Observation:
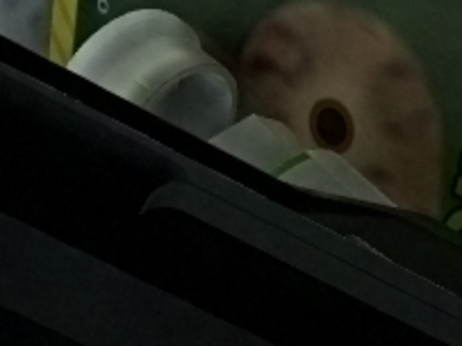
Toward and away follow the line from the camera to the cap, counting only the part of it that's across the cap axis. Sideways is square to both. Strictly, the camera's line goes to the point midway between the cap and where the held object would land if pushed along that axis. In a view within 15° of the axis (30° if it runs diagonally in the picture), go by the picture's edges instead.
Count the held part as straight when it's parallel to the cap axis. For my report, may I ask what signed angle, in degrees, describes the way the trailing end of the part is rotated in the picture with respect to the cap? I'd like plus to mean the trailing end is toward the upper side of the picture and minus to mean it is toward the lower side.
-5.4°
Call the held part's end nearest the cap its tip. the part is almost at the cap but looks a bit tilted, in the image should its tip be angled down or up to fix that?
its tip should be angled down.
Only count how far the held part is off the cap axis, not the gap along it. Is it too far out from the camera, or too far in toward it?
Too far in toward the camera, 4.5 mm.
